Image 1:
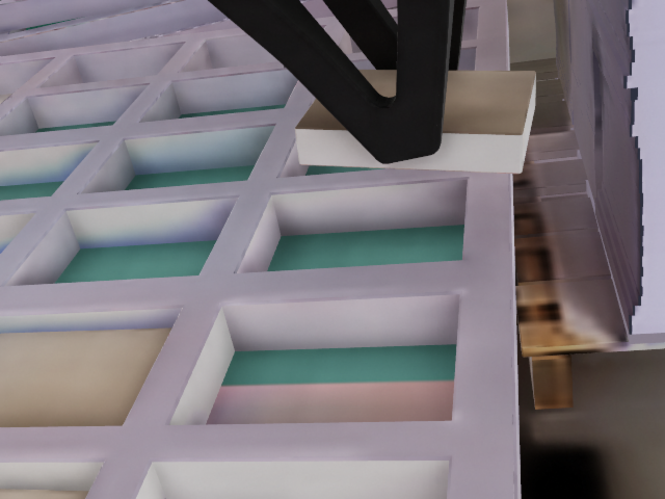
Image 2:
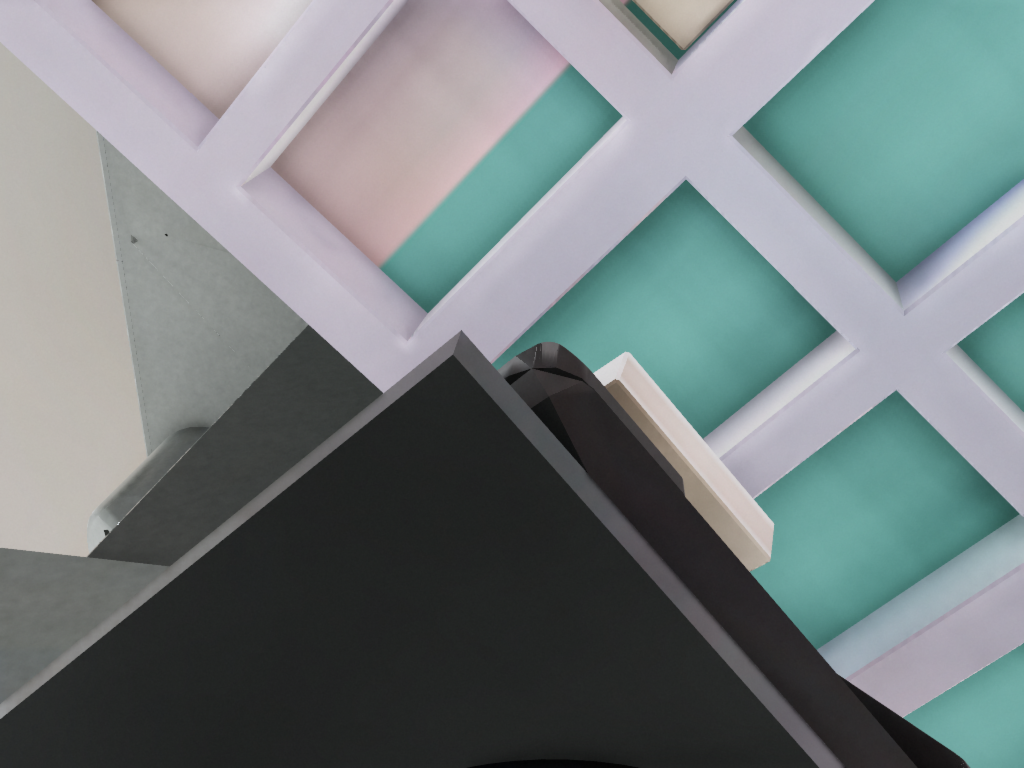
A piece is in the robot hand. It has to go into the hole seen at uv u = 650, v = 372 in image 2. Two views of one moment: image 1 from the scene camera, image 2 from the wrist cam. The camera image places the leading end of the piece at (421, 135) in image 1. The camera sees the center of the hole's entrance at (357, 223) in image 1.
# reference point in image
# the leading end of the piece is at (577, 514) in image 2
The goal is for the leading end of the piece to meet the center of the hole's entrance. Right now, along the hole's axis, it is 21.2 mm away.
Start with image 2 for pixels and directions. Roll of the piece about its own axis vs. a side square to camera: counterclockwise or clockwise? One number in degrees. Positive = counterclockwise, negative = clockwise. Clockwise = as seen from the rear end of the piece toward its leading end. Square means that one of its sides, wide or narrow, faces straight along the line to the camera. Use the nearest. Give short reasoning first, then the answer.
Across its leading end, its midline runs from (504, 432) to (647, 593)
Square to the camera, that would run from (471, 475) to (684, 554)
So it's rolled about 33° clockwise
Answer: -33
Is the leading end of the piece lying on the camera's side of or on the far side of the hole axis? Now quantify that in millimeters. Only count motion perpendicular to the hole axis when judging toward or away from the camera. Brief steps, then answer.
Image 2: leading end at (577, 514), hole at (650, 372)
Image 1: leading end at (421, 135), hole at (357, 223)
Let g be the gap along the axis, d the offset away from image 2's camera, and s the offset to the right in image 2
s ≈ -5.7 mm
In image 2 it looks 25.6 mm out along the axis: 0.41 g + 0.91 d + 0.03 s = 25.6
In image 1 it looks 18.7 mm out along the axis: 0.87 g + 0.16 d + 0.47 s = 18.7
Solving: g = 21.1 mm, d = 18.8 mm
Answer: 18.8 mm to the far side
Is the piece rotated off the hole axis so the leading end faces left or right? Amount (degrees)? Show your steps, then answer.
Leading end at (577, 514)
10 mm back along its center line: (564, 549)
If it were straight, that would be at (567, 546)
The difference has a component of 2.5 px left
At about 6.34 px/mm, that's 2.5 / 6.34 = 0.4 mm
Its rear end leans asin(0.4 / 10) = 2° that way, so its leading end points right
Answer: 2° right
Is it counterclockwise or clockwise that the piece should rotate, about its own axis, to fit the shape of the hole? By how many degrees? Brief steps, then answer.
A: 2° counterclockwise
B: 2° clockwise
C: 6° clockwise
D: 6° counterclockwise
Across its leading end, its midline runs from (504, 432) to (647, 593)
Matched to the hole, that would run from (495, 438) to (656, 587)
So it's rolled about 6° clockwise
Answer: D
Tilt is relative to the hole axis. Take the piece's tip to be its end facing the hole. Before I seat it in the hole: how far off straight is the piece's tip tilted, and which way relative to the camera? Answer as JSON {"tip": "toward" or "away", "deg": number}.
{"tip": "toward", "deg": 4}
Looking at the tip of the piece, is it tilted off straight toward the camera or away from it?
Toward
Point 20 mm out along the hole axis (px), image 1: (344, 154)
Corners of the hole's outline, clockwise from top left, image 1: (270, 193), (468, 178), (463, 260), (234, 272)
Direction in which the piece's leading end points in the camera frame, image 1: [0.10, 0.84, 0.53]
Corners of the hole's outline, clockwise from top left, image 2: (459, 392), (685, 178), (858, 350), (619, 539)
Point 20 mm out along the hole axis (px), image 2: (638, 422)
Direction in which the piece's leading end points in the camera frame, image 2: [0.25, -0.46, 0.86]
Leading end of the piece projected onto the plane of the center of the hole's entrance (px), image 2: (594, 454)
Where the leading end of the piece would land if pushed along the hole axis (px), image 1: (430, 209)
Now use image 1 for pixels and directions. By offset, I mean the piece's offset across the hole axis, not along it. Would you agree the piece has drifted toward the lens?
No
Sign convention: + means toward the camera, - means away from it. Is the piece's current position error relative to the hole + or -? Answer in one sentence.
The error is -.
